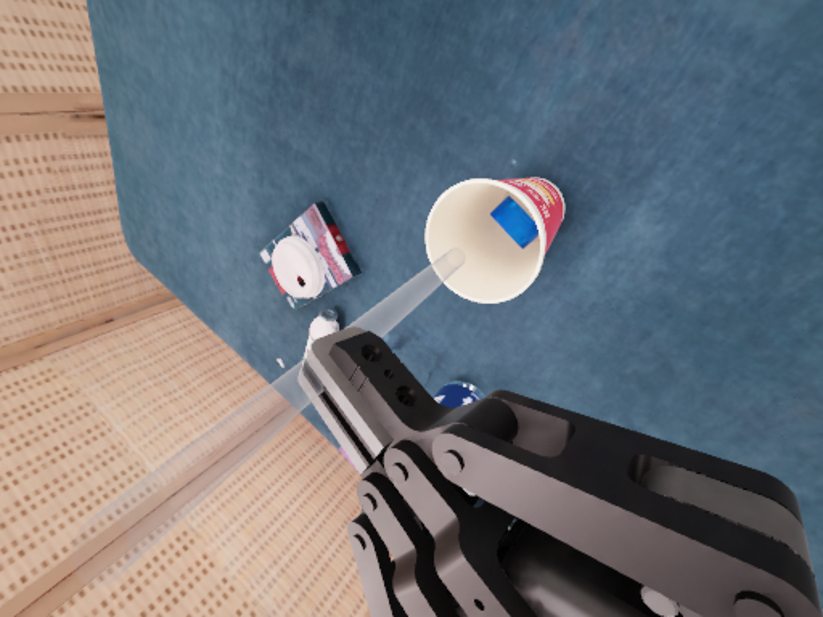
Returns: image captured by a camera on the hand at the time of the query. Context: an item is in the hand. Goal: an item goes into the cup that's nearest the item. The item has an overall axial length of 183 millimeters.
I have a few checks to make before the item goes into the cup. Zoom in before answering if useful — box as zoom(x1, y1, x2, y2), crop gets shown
zoom(370, 80, 600, 310)
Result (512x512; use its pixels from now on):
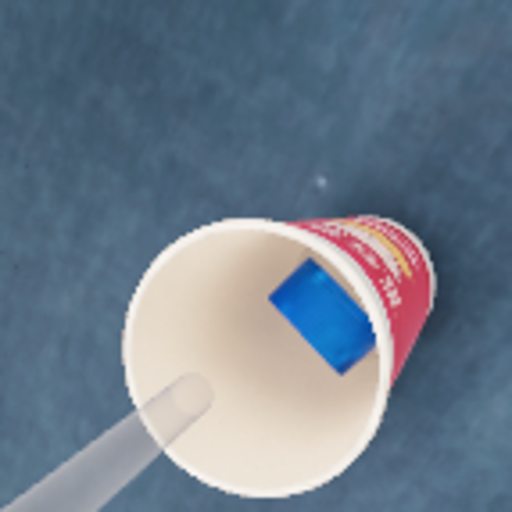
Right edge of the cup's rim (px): (378, 392)
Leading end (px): (193, 394)
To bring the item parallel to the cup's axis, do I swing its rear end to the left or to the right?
Left
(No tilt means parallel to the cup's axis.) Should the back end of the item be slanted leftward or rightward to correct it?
It should be slanted leftward.
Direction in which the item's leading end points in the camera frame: [0.45, -0.40, 0.80]
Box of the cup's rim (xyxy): [129, 229, 379, 490]
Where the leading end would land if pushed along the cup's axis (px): (239, 364)
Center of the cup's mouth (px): (243, 367)
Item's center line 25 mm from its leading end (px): (155, 425)
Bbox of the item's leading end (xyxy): [172, 372, 214, 415]
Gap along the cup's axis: 29.3 mm
